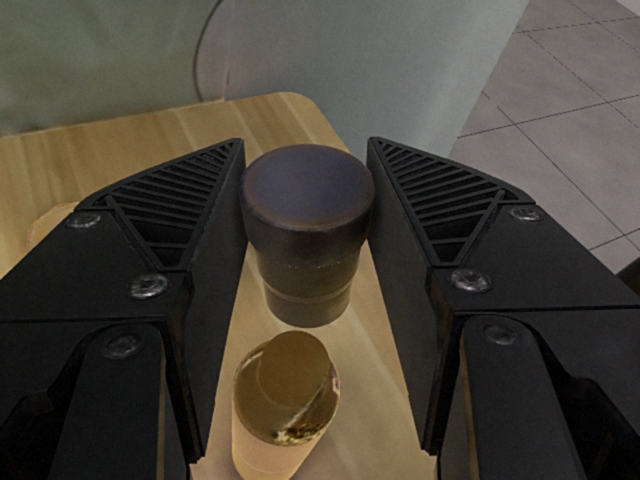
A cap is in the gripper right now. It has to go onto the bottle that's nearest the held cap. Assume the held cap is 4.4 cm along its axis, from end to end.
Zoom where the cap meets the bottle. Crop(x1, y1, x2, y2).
crop(70, 110, 440, 480)
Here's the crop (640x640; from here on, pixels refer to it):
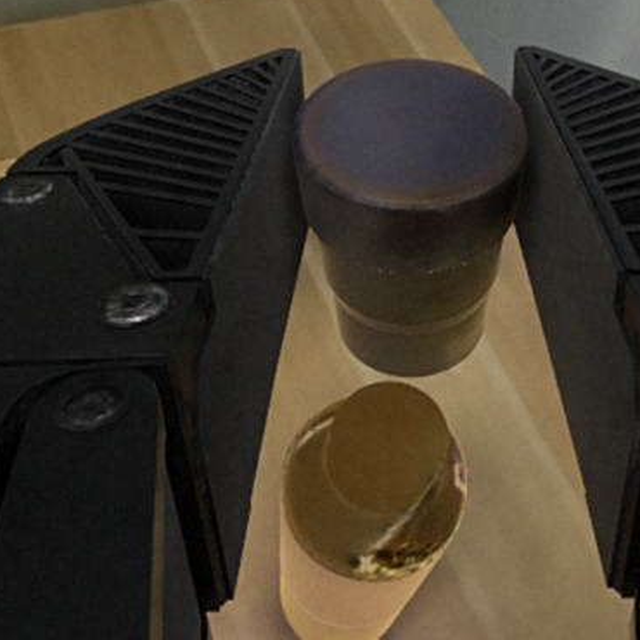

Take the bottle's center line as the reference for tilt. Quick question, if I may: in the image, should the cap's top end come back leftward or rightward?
It should come back 10° rightward.

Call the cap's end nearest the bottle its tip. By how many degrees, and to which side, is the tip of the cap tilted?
10° to the right

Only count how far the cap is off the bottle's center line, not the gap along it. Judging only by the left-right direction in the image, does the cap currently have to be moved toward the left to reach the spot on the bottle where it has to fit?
No

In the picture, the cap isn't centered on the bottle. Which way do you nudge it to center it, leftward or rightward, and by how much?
Rightward, 3.0 mm

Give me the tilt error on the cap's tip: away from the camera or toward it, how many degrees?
Toward the camera, 5°

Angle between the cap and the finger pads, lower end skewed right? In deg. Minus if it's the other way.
+1

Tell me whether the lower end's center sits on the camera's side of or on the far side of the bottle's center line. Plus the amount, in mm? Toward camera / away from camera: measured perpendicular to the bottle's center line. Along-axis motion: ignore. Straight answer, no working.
far side, 9.8 mm
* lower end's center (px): [411, 315]
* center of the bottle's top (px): [390, 436]
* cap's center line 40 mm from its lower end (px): [408, 149]
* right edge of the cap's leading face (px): [483, 330]
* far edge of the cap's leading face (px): [429, 261]
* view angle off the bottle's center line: 21°
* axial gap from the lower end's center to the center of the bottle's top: 33.3 mm
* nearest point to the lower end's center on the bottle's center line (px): [412, 367]
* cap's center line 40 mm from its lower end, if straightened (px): [451, 177]
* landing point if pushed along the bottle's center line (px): [389, 390]
